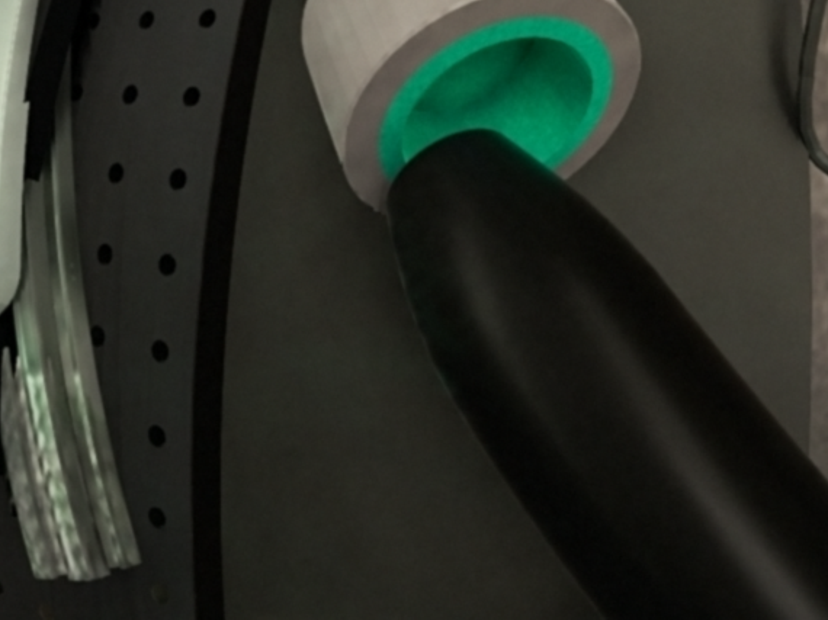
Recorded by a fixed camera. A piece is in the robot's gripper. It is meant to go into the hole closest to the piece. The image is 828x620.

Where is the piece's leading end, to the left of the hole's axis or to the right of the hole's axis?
Left
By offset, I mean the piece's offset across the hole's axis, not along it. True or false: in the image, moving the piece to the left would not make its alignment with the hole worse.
False
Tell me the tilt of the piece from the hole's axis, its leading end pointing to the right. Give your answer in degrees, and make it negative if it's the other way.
-5
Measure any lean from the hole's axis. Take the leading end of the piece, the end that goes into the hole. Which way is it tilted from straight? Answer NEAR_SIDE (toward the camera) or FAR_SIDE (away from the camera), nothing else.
NEAR_SIDE
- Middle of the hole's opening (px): (500, 120)
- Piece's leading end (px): (444, 172)
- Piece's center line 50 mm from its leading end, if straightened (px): (575, 416)
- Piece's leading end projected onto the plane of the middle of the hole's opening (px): (436, 156)
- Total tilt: 10 degrees
